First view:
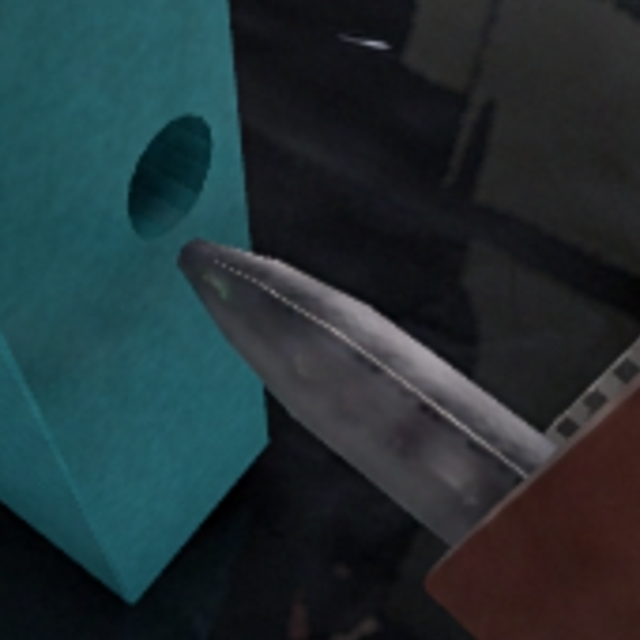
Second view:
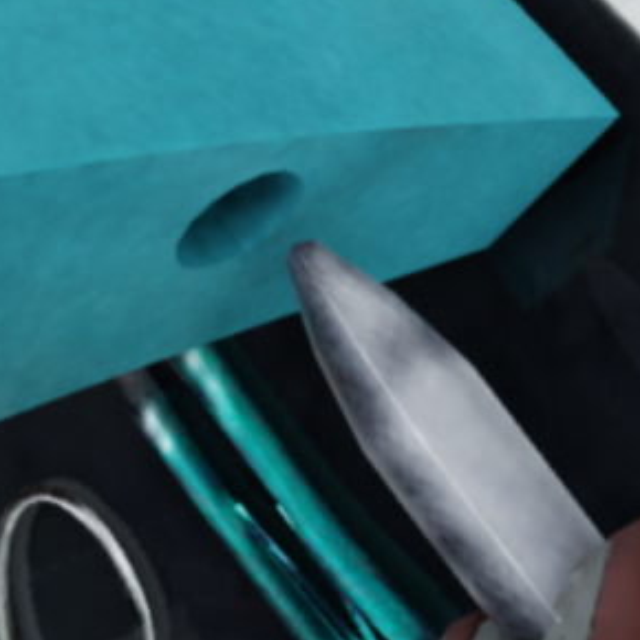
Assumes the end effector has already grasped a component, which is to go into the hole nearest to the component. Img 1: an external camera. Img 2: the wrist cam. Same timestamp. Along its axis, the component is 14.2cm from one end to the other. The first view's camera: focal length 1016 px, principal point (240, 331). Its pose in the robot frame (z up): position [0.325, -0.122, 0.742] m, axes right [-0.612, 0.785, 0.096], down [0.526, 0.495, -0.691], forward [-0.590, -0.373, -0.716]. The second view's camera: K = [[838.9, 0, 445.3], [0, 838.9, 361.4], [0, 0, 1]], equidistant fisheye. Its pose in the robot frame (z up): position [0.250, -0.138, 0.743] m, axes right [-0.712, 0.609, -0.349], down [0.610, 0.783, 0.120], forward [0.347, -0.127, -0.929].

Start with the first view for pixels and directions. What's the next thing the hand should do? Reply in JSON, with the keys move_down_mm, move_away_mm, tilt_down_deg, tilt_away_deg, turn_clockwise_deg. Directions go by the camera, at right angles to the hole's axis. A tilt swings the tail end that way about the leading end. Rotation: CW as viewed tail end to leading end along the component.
{"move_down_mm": -4.4, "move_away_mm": -4.1, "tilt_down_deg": -7, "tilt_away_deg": -3, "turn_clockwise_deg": 0}
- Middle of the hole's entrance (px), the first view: (171, 178)
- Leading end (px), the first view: (180, 246)
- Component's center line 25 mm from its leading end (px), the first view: (417, 436)
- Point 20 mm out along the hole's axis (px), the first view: (380, 299)
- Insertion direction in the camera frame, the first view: [-0.78, -0.49, 0.37]
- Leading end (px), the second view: (293, 241)
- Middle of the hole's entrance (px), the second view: (241, 221)
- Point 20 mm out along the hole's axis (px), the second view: (407, 443)
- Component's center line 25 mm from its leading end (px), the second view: (487, 497)
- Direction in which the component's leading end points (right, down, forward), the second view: [-0.61, -0.80, 0.00]
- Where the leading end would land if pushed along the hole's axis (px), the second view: (281, 225)
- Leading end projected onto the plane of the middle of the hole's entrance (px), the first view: (165, 237)
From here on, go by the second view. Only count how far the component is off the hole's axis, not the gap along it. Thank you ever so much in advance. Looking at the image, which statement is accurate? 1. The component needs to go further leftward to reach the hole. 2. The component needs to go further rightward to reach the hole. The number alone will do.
1
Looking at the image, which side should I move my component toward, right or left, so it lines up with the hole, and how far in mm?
Left, 2 mm
